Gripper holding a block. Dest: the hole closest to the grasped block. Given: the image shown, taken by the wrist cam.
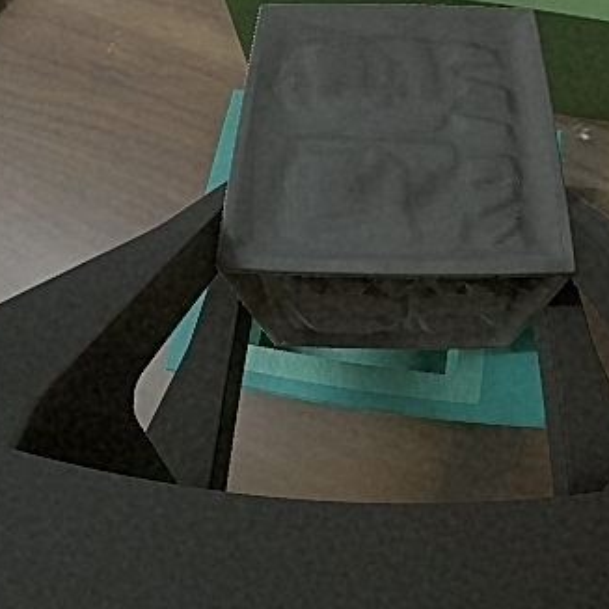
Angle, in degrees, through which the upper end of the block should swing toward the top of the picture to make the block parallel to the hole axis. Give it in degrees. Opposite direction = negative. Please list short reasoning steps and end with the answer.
Leading end at (392, 242)
50 mm back along its center line: (397, 130)
If it were straight, that would be at (397, 163)
The difference has a component of 33.8 px toward the top of the picture
At about 5.46 px/mm, that's 33.8 / 5.46 = 6.2 mm
Its upper end leans asin(6.2 / 50) = 7° that way, so its leading end points toward the bottom of the picture
So: -7
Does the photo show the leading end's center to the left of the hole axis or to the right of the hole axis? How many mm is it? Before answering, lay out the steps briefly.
Leading end at (392, 242), hole at (360, 255)
Gap along the axis ≈ 6.2 mm
Pushed straight in, it lands at (391, 248)
Its miss has a component of 30.8 px to the right
Scale that way ≈ 3.96 px/mm
Offset = 30.8 / 3.96 = 7.8 mm
So: Right, 7.8 mm
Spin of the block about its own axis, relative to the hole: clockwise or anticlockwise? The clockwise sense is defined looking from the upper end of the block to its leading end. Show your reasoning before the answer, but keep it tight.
Across its leading end, its midline runs from (282, 239) to (501, 242)
Matched to the hole, that would run from (285, 226) to (501, 255)
So it's rolled about 7° anticlockwise
So: Anticlockwise
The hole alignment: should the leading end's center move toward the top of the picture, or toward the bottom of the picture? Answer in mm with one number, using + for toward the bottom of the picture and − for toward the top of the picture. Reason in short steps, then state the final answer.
Leading end at (392, 242), hole at (360, 255)
Gap along the axis ≈ 6.2 mm
Pushed straight in, it lands at (391, 248)
Its miss has a component of 7.2 px toward the top of the picture
Scale that way ≈ 3.82 px/mm
Offset = 7.2 / 3.82 = 1.9 mm
So: 1.9
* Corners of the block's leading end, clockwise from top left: (292, 146), (493, 149), (508, 348), (273, 345)
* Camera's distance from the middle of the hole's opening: 15.1 cm
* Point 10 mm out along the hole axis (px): (359, 245)
